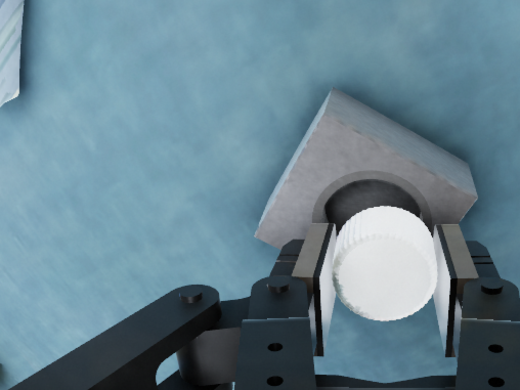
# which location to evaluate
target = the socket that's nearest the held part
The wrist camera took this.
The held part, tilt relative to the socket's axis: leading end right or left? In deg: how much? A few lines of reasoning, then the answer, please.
Leading end at [384, 251]
10 mm back along its center line: [384, 267]
If it were straight, that would be at [384, 270]
The difference has a component of 0.1 px right
At about 3.53 px/mm, that's 0.1 / 3.53 = 0.0 mm
Its back end leans asin(0.0 / 10) = 0° that way
So: 0 deg

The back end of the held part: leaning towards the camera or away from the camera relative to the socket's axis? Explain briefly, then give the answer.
If it were straight, the held part would be seen about 34° from end-on
It's seen about 28° from end-on
Its back end leans 34 - 28 = 6° towards the camera, so its leading end points away from the camera
So: towards

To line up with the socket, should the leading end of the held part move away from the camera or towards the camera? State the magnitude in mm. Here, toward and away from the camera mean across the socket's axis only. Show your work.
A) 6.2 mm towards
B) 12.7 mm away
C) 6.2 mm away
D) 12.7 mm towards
Leading end at [384, 251], socket at [371, 224]
Gap along the axis ≈ 4.8 mm
Pushed straight in, it lands at [384, 242]
Its miss has a component of 17.3 px away from the camera
Scale that way ≈ 2.77 px/mm
Offset = 17.3 / 2.77 = 6.2 mm
So: A
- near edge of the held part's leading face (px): [386, 205]
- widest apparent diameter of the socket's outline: 102 px
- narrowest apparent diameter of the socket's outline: 86 px
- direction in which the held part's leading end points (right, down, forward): [-0.02, -0.33, 0.94]
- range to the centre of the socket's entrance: 16.3 cm
